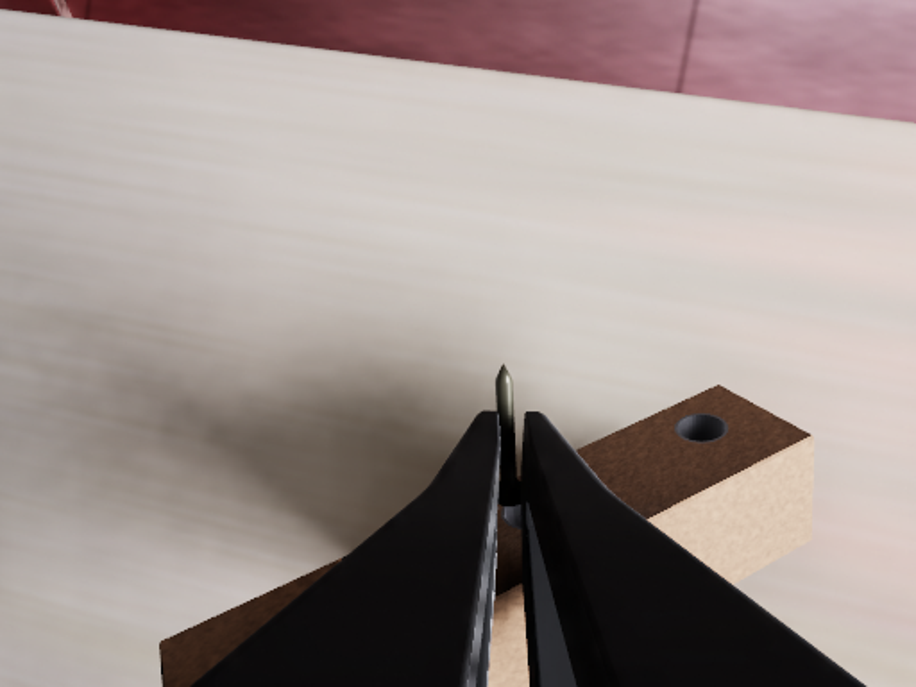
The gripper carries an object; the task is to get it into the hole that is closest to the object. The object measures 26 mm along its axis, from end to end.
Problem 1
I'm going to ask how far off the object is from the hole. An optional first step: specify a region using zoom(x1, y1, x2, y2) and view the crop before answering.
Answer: zoom(380, 290, 680, 590)
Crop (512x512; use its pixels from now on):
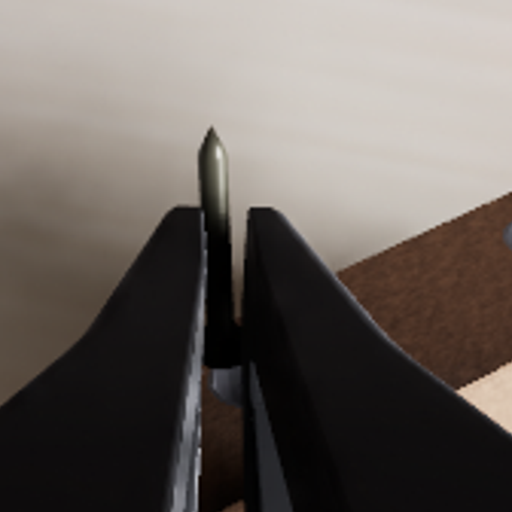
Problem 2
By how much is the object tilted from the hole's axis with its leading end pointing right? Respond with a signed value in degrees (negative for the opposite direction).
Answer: -7.2
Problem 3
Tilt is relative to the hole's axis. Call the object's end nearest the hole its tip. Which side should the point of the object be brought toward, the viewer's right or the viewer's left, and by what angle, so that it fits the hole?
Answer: The viewer's right, 7.2°
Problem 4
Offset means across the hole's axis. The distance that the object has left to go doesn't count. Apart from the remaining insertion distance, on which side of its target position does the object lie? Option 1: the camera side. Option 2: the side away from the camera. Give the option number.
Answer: 1
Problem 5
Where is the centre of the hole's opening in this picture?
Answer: [255, 375]
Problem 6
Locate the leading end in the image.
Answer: [221, 349]
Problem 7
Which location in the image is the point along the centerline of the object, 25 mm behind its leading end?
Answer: [211, 130]
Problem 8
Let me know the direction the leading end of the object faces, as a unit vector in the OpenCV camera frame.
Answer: [0.07, 0.88, 0.47]
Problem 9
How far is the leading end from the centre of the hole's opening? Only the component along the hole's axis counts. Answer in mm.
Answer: 7 mm
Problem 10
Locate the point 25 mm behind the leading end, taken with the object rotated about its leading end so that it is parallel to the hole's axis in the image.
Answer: [175, 131]
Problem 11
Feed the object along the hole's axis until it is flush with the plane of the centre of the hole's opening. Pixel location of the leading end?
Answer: [232, 403]
